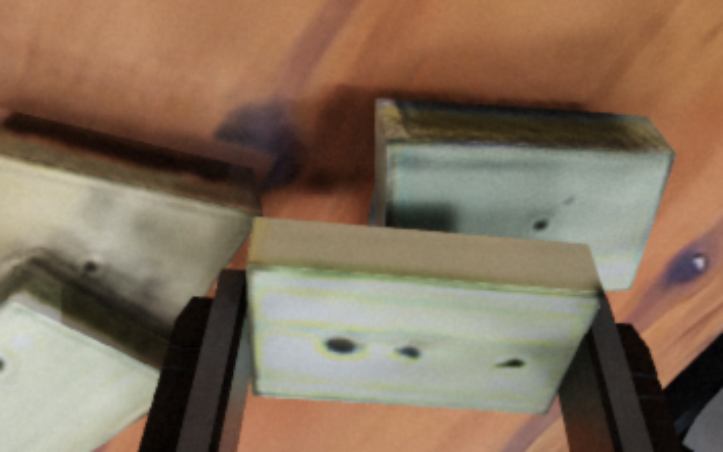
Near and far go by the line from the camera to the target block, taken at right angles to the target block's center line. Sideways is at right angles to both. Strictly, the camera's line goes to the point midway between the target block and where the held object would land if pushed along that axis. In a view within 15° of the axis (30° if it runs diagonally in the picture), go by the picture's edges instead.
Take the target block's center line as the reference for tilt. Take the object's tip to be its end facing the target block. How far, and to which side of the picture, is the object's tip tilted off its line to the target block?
15° to the right

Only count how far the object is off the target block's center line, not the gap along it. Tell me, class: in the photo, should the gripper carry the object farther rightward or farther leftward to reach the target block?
It should carry it farther rightward.

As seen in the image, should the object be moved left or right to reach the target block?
Right
